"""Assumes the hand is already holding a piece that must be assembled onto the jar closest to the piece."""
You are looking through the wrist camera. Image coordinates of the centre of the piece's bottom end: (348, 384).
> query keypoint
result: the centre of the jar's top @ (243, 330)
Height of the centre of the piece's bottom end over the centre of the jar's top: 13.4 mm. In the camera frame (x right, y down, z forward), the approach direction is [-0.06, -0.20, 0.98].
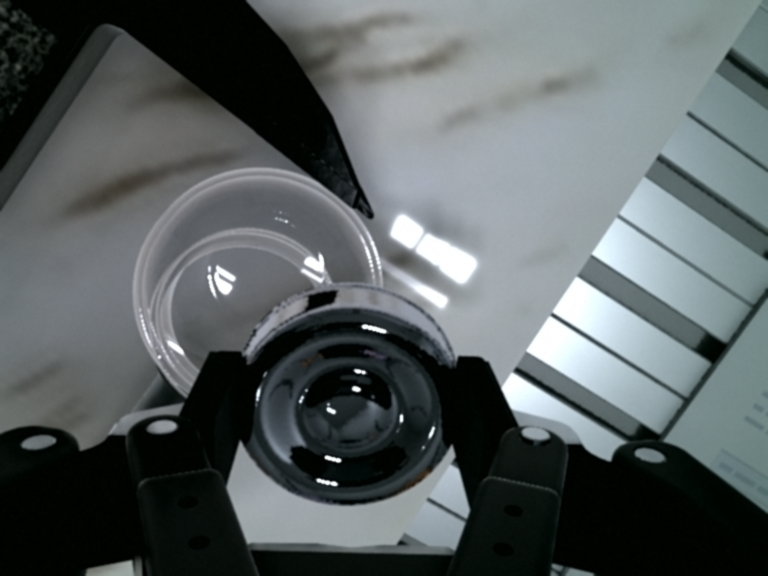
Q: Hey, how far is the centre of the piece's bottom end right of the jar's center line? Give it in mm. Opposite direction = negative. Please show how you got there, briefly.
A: Leading end at (348, 384), jar at (243, 330)
Gap along the axis ≈ 13.4 mm
Pushed straight on, it lands at (347, 367)
Its miss has a component of 108.7 px right
Scale that way ≈ 3.93 px/mm
Offset = 108.7 / 3.93 = 27.7 mm
Answer: 27.7

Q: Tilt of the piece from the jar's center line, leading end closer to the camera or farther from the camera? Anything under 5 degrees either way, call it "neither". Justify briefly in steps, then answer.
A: If it were straight, the piece would be seen about 19° from end-on
It's seen about 29° from end-on
Its rear end leans 29 - 19 = 10° farther from the camera, so its leading end points closer to the camera
Answer: closer

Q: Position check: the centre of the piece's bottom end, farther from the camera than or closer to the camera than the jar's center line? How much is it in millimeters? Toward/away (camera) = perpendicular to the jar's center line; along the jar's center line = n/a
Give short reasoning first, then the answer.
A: Leading end at (348, 384), jar at (243, 330)
Gap along the axis ≈ 13.4 mm
Pushed straight on, it lands at (347, 367)
Its miss has a component of 18.0 px farther from the camera
Scale that way ≈ 3.76 px/mm
Offset = 18.0 / 3.76 = 4.8 mm
Answer: 4.8 mm farther

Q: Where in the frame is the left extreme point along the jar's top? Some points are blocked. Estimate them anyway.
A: (147, 314)

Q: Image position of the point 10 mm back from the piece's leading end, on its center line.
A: (348, 405)

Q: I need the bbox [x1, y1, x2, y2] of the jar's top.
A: [148, 239, 336, 418]

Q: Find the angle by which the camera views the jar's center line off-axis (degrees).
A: 17

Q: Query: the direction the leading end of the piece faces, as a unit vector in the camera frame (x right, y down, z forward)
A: [-0.05, -0.36, 0.93]

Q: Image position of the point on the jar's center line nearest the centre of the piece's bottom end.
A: (236, 345)

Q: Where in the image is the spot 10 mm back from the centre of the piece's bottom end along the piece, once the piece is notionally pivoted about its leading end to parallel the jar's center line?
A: (349, 398)
